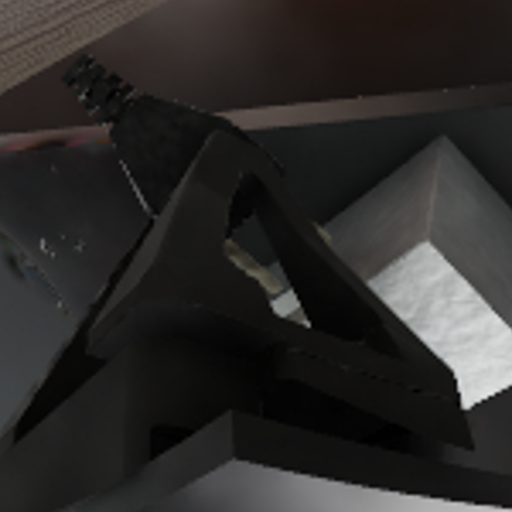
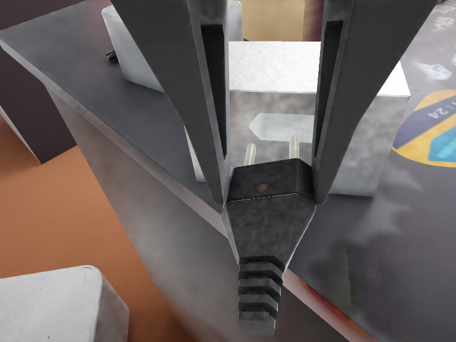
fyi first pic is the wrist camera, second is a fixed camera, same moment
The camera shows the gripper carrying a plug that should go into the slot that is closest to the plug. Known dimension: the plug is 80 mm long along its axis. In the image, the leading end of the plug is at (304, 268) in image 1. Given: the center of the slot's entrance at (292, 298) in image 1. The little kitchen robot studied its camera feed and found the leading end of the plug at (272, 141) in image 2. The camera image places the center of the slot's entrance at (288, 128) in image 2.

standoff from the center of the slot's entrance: 3.8 mm
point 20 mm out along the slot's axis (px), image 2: (285, 160)
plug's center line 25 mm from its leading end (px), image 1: (233, 207)
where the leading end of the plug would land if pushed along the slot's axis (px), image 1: (313, 277)
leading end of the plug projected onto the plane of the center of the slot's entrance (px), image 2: (273, 135)
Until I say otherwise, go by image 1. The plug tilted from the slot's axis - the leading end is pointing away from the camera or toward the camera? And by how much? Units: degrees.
0.8° away
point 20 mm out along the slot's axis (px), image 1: (240, 247)
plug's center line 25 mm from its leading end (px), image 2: (269, 181)
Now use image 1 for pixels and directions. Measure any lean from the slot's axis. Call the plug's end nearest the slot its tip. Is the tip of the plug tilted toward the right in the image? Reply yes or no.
yes
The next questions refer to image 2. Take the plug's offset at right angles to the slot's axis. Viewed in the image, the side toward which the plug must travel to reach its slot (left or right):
Right
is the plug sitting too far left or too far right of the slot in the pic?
too far left
